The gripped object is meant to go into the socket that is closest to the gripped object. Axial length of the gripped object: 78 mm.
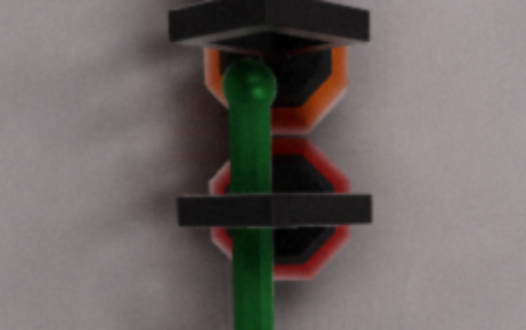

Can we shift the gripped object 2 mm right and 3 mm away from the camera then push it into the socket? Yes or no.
No. That move goes the wrong way. Move the gripped object 2 mm right and 3 mm towards the camera. Then guide it straight in.
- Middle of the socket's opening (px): (270, 42)
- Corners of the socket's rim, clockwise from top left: (207, 42), (267, 30), (332, 41), (272, 52)
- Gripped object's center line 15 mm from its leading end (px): (251, 213)
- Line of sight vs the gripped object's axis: 82 degrees
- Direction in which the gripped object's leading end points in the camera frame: [0.00, -0.99, -0.17]
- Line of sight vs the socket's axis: 81 degrees
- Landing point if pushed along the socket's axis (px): (248, 47)
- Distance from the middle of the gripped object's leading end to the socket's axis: 4 mm
